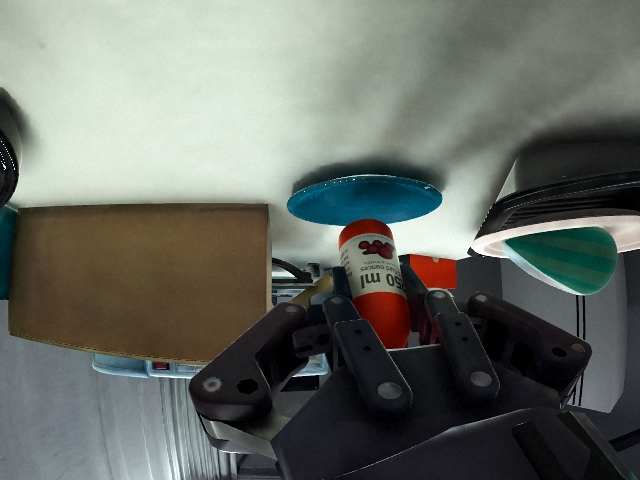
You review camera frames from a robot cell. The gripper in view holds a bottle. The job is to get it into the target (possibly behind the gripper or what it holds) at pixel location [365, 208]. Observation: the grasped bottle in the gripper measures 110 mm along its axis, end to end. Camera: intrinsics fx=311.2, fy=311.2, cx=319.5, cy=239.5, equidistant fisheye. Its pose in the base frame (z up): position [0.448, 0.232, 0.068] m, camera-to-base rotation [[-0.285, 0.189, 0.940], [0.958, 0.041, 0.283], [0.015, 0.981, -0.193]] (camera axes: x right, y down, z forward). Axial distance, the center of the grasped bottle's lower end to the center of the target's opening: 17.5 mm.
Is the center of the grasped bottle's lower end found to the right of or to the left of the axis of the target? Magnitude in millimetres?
1 mm left
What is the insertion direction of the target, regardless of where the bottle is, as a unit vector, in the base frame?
[0.00, 0.00, -1.00]
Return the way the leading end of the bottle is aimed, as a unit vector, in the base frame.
[0.51, 0.15, -0.85]
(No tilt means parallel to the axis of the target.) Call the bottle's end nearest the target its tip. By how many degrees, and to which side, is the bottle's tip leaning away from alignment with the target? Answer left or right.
5 degrees, left
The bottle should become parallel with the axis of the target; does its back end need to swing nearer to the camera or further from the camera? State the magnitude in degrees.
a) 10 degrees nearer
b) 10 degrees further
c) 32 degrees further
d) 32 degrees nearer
c
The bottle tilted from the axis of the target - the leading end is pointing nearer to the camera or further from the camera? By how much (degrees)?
32 degrees further
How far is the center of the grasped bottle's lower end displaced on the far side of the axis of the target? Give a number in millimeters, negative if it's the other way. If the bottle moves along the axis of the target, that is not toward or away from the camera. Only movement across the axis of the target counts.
0
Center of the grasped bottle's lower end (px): (365, 235)
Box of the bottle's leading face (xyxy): [339, 216, 390, 252]
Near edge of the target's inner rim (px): (363, 183)
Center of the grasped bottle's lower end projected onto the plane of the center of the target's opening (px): (363, 208)
